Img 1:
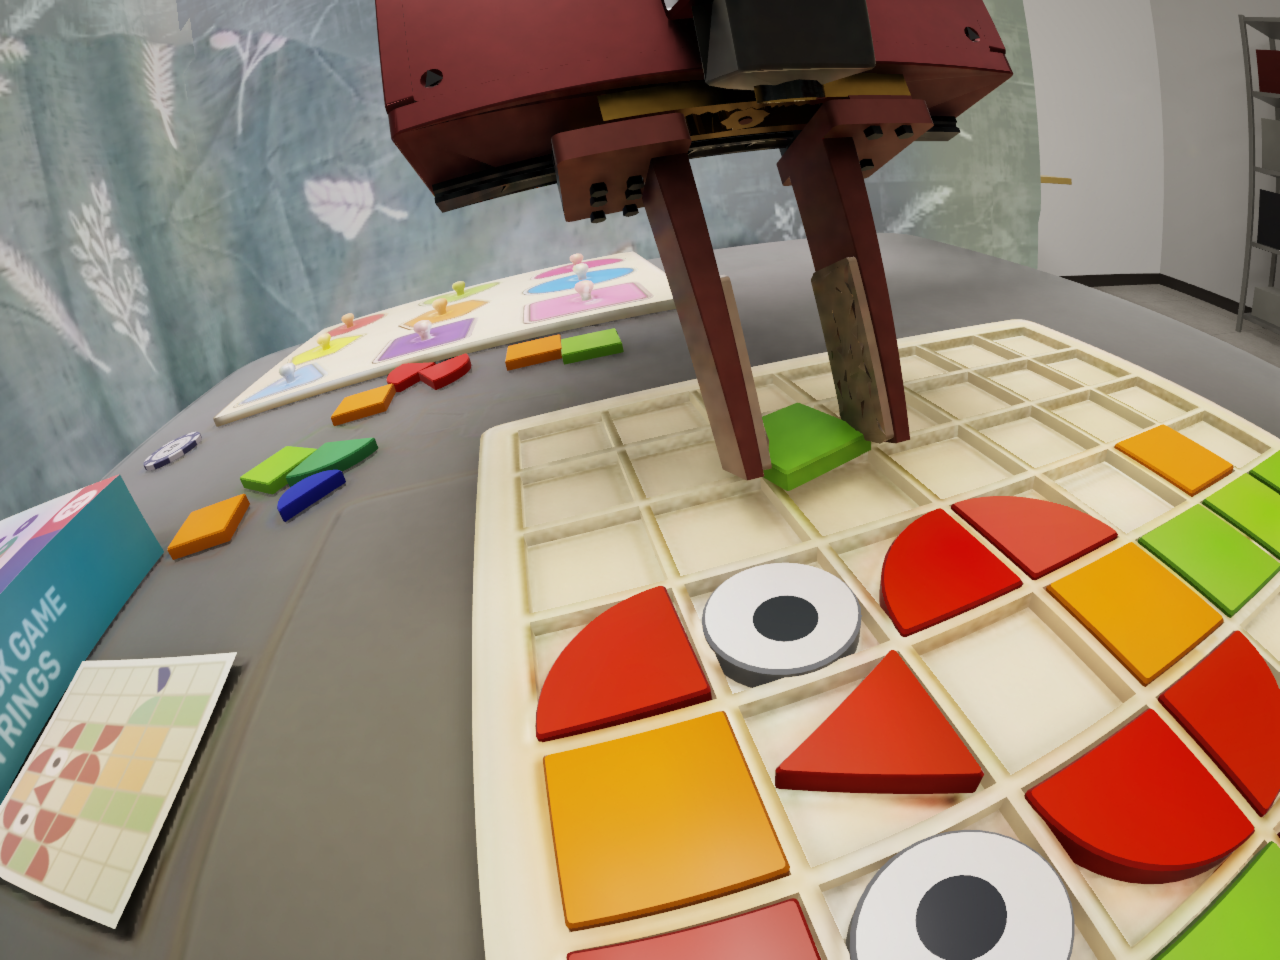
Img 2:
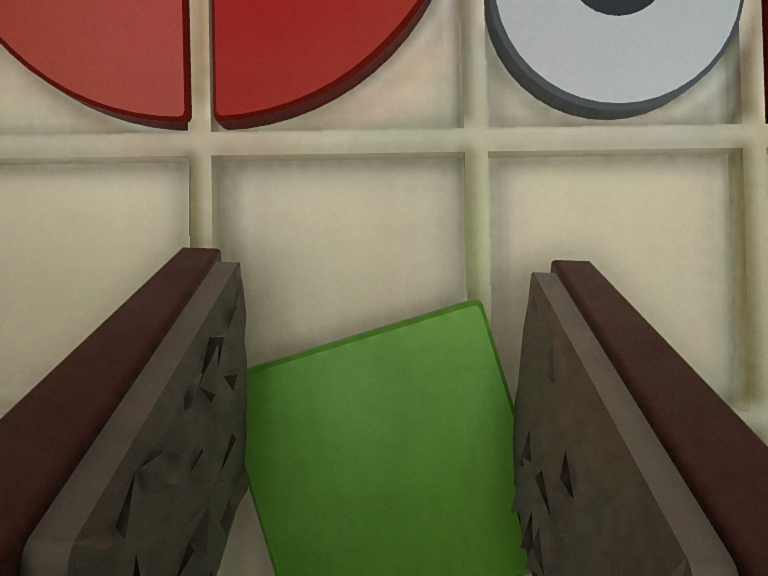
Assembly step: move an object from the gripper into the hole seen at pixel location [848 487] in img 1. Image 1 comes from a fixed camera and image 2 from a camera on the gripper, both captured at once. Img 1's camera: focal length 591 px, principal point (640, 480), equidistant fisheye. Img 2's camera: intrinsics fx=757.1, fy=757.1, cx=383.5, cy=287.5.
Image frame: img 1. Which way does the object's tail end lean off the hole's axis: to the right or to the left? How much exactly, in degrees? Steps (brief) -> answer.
Leading end at (794, 450)
10 mm back along its center line: (791, 411)
If it were straight, that would be at (792, 411)
The difference has a component of 1.1 px to the left
At about 4.36 px/mm, that's 1.1 / 4.36 = 0.3 mm
Its tail end leans asin(0.3 / 10) = 2° that way, so its leading end points to the right
Answer: Left, 2°

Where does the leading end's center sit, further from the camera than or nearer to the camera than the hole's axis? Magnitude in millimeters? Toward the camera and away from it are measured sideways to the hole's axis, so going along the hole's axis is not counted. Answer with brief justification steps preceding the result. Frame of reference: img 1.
Leading end at (794, 450), hole at (848, 487)
Gap along the axis ≈ 1.7 mm
Pushed straight in, it lands at (794, 456)
Its miss has a component of 30.9 px further from the camera
Scale that way ≈ 2.24 px/mm
Offset = 30.9 / 2.24 = 13.8 mm
Answer: Further, 13.8 mm

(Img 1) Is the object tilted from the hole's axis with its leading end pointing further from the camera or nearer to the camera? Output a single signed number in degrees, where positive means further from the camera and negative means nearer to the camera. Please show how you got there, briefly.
If it were straight, the object would be seen about 62° from end-on
It's seen about 62° from end-on
Its tail end leans 62 - 62 = 0°
Answer: 0

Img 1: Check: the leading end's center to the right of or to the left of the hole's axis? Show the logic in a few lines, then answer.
Leading end at (794, 450), hole at (848, 487)
Gap along the axis ≈ 1.7 mm
Pushed straight in, it lands at (794, 456)
Its miss has a component of 53.6 px to the left
Scale that way ≈ 4.38 px/mm
Offset = 53.6 / 4.38 = 12.2 mm
Answer: Left

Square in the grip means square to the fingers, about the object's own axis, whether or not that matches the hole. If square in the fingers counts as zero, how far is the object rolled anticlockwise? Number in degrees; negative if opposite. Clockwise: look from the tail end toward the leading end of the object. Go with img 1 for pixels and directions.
19

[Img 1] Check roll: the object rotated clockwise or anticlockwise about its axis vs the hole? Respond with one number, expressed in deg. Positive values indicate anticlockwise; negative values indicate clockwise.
16

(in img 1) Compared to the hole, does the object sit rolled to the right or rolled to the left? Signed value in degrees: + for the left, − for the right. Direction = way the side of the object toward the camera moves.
-16
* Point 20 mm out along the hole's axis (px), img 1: (849, 401)
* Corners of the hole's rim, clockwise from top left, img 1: (769, 473), (868, 447), (933, 502), (822, 537)
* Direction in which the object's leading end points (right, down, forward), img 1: [0.18, 0.86, 0.48]
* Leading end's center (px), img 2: (388, 461)
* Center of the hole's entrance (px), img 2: (339, 283)
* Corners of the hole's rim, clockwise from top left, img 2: (210, 154), (466, 150), (470, 414), (212, 417)
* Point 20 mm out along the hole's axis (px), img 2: (320, 275)
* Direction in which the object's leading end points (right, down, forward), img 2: [0.00, 0.01, 1.00]
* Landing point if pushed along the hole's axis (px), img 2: (388, 458)

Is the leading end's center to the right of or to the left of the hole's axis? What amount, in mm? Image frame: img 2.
Right, 5.0 mm

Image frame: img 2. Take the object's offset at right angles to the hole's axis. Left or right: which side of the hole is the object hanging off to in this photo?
right
